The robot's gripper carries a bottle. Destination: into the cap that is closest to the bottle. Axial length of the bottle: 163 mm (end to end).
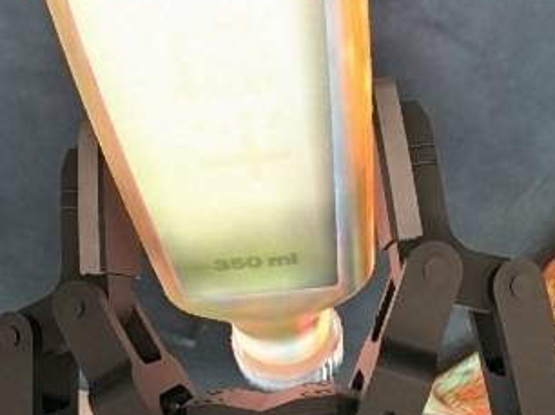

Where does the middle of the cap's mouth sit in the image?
(285, 332)
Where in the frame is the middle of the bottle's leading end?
(283, 325)
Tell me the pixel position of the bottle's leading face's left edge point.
(237, 334)
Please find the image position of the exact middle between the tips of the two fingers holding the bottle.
(237, 117)
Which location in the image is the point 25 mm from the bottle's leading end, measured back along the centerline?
(273, 282)
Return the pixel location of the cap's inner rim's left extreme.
(235, 341)
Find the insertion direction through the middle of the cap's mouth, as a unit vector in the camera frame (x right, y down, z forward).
[0.13, 0.79, 0.60]
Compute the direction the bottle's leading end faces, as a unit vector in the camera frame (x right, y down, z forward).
[0.13, 0.76, 0.63]
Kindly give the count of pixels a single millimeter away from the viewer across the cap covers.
2.2
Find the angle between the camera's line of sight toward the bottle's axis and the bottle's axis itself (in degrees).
34
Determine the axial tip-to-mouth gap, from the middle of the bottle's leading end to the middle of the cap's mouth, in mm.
4.3
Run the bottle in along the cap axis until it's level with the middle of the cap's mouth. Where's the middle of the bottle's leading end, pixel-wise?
(284, 332)
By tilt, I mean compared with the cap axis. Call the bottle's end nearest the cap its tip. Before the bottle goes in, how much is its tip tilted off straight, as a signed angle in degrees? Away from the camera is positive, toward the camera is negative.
+3°
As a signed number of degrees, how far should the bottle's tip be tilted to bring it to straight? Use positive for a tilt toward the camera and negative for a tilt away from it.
+3°
